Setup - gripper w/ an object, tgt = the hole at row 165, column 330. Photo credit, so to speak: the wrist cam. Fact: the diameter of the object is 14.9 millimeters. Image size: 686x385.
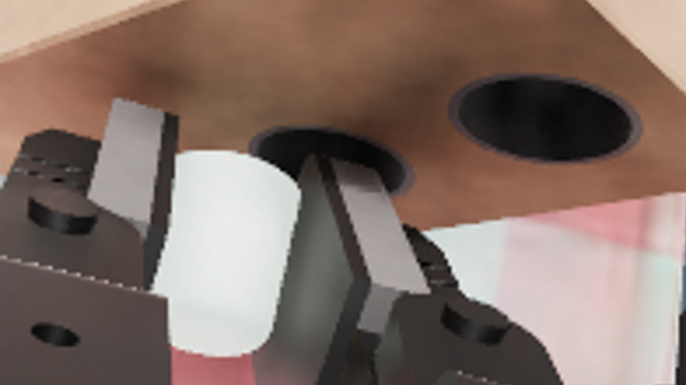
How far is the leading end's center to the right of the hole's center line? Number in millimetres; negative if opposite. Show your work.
Leading end at x=230, y=188, hole at x=330, y=165
Gap along the axis ≈ 6.5 mm
Pushed straight in, it lands at x=243, y=131
Its miss has a component of 92.4 px to the left
Scale that way ≈ 9.6 px/mm
Offset = 92.4 / 9.6 = 9.6 mm
So: -9.6
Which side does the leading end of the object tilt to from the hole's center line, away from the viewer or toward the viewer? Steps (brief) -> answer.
Leading end at x=230, y=188
10 mm back along its center line: x=211, y=275
If it were straight, that would be at x=209, y=278
The difference has a component of 3.6 px toward the viewer
At about 3.32 px/mm, that's 3.6 / 3.32 = 1.1 mm
Its back end leans asin(1.1 / 10) = 6° that way, so its leading end points away from the viewer
So: away
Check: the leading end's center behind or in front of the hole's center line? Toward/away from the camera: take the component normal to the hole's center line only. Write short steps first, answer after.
Leading end at x=230, y=188, hole at x=330, y=165
Gap along the axis ≈ 6.5 mm
Pushed straight in, it lands at x=243, y=131
Its miss has a component of 14.6 px toward the viewer
Scale that way ≈ 4.04 px/mm
Offset = 14.6 / 4.04 = 3.6 mm
So: in front
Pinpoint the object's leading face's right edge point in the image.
x=302, y=202
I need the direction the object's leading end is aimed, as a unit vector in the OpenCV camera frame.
[0.18, -0.89, 0.42]
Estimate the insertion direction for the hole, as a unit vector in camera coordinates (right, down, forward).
[0.20, -0.93, 0.32]
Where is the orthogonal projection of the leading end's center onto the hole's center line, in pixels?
x=319, y=221
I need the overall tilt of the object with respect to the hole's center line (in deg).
6
